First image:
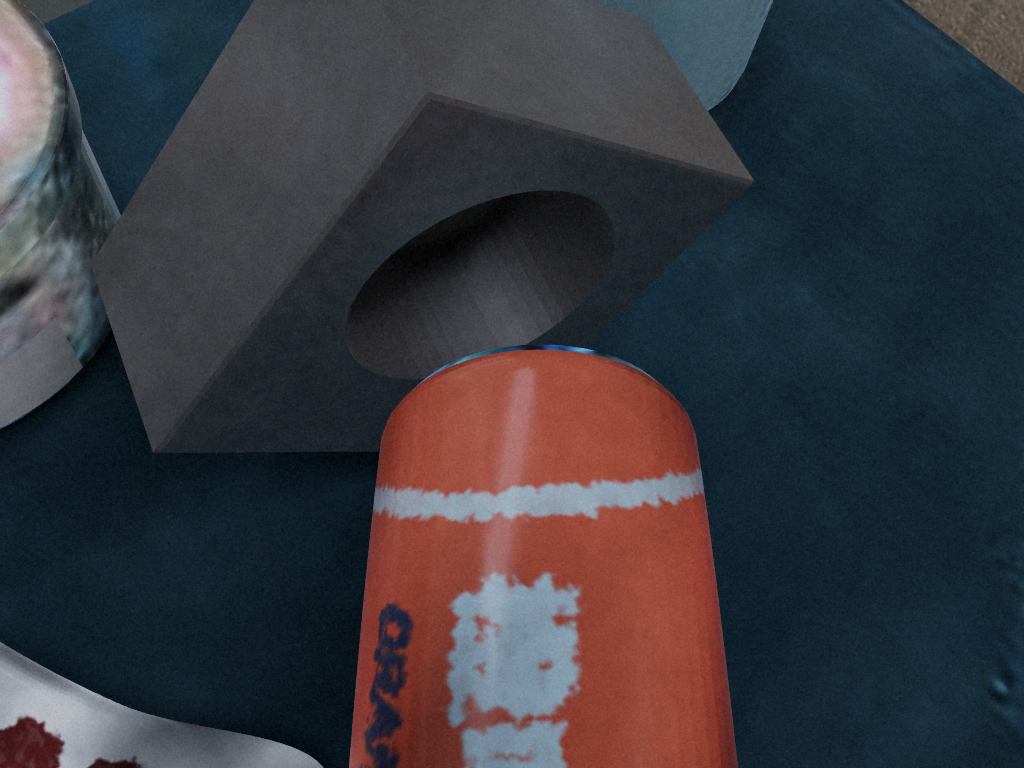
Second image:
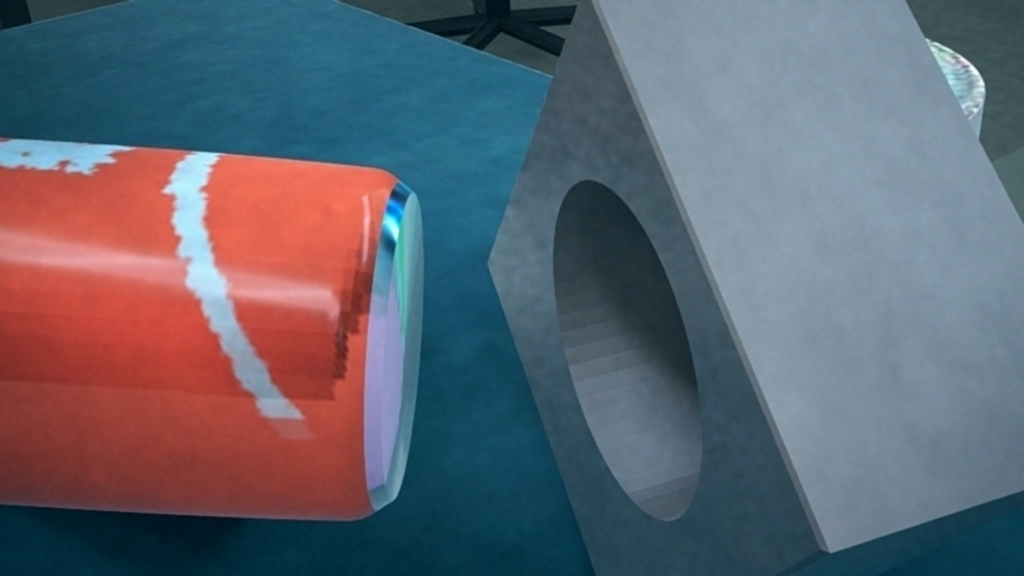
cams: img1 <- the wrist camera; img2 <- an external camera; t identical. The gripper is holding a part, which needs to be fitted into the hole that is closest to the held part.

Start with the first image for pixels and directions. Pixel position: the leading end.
(538, 425)

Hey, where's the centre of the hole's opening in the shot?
(483, 291)

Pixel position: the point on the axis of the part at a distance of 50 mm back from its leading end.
(541, 700)

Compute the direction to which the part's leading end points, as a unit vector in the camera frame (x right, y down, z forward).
[0.00, -0.82, 0.57]

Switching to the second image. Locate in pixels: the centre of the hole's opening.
(619, 350)

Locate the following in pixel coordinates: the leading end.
(404, 345)

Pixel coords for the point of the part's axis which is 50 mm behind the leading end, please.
(87, 325)

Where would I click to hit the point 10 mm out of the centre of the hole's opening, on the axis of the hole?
(562, 365)

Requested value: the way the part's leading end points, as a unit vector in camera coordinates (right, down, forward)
[1.00, 0.06, -0.03]

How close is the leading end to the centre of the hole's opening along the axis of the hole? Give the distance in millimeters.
34 mm

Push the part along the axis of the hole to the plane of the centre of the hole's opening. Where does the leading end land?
(606, 296)

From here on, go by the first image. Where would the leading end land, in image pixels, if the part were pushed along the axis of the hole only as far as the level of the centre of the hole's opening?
(462, 275)

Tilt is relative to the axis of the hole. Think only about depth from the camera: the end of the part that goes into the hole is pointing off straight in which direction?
Away from the camera

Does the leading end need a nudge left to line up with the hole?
no

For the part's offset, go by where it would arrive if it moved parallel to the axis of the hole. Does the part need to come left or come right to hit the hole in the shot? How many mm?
Right, 2 mm

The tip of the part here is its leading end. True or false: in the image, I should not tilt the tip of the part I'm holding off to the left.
False

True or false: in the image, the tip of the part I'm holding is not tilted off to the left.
True

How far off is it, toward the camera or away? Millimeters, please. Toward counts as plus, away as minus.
+9 mm

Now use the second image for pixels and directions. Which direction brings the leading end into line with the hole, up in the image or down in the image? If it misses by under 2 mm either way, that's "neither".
down
